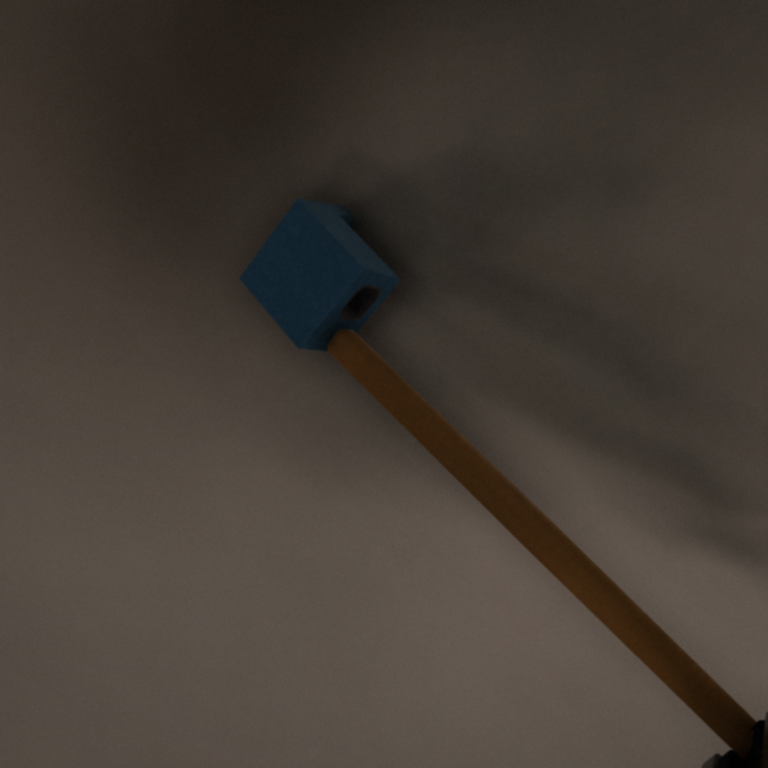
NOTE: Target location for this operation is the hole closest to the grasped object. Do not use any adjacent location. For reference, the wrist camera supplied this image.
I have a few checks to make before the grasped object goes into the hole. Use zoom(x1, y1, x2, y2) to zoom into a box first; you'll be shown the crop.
zoom(230, 240, 410, 420)
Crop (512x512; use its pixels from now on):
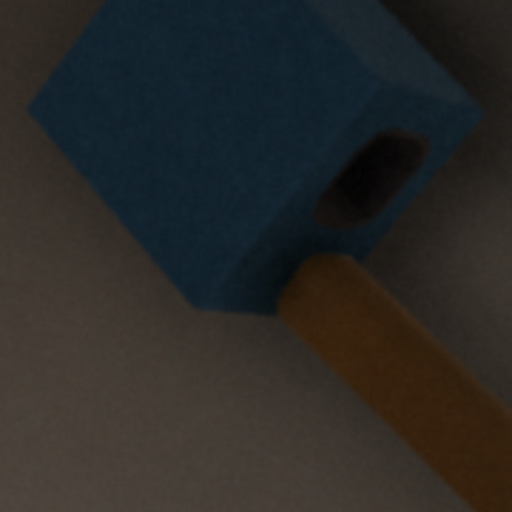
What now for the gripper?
Tilt the grasped object's back end 4° left, pivoting on its leading end. Move the grasped object 9 mm right and 3 mm towards the camera. Then push it straight in.
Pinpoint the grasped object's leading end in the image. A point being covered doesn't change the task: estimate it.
[308, 280]
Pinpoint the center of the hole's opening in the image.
[371, 180]
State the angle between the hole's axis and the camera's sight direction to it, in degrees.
64
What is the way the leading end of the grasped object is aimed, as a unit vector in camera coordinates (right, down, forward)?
[-0.67, -0.66, 0.33]
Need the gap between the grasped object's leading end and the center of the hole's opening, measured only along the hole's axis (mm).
1
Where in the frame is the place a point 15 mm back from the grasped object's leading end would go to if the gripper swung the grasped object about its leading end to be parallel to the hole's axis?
[423, 411]
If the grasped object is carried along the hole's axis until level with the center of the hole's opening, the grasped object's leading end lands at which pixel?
[298, 269]
